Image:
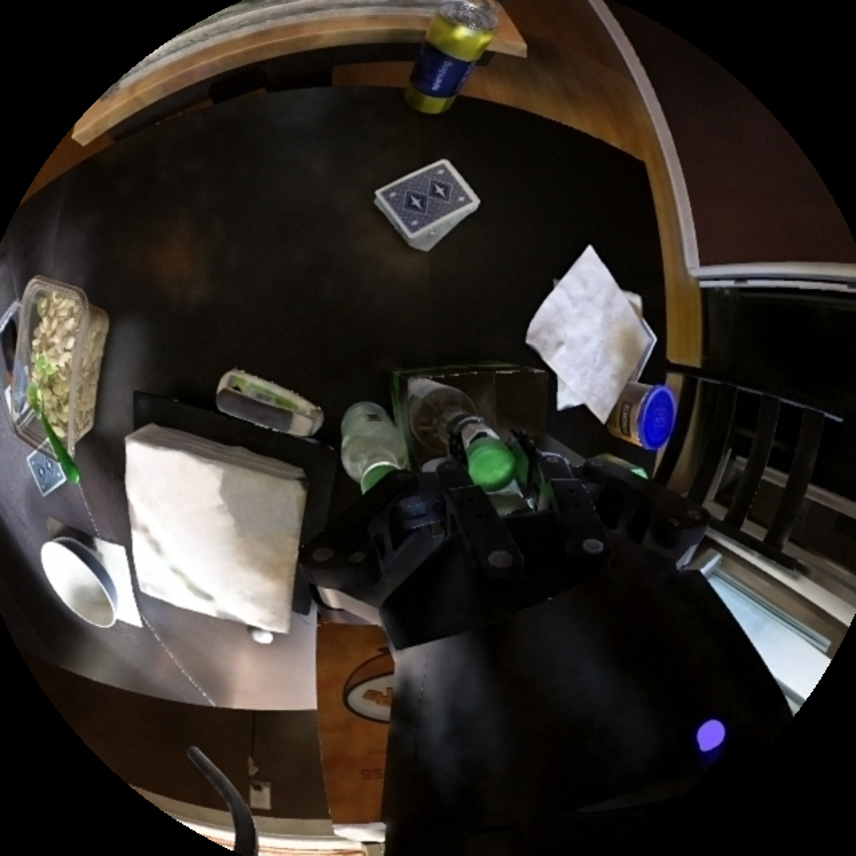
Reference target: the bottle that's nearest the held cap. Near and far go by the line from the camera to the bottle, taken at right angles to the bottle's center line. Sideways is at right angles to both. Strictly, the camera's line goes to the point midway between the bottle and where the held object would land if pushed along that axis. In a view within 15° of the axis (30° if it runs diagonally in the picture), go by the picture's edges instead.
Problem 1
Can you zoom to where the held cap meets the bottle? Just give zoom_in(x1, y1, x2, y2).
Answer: zoom_in(430, 400, 570, 540)
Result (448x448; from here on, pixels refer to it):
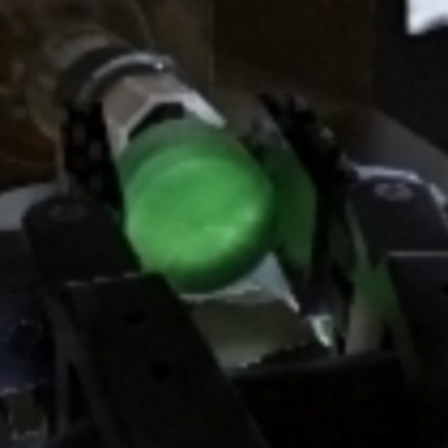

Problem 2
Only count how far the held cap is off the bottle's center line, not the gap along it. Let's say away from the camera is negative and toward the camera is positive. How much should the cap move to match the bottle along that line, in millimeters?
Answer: +3 mm

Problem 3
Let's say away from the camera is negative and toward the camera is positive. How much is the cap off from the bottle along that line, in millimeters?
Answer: -3 mm

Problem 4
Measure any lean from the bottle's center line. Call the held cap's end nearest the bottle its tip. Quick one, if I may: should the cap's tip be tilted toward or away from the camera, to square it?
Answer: Toward
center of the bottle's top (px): (172, 148)
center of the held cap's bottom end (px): (181, 193)
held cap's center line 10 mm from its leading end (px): (192, 213)
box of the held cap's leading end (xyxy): [105, 118, 255, 263]
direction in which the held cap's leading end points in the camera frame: [0.01, -0.22, 0.97]
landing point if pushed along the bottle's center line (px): (168, 182)
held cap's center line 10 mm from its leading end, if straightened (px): (207, 213)
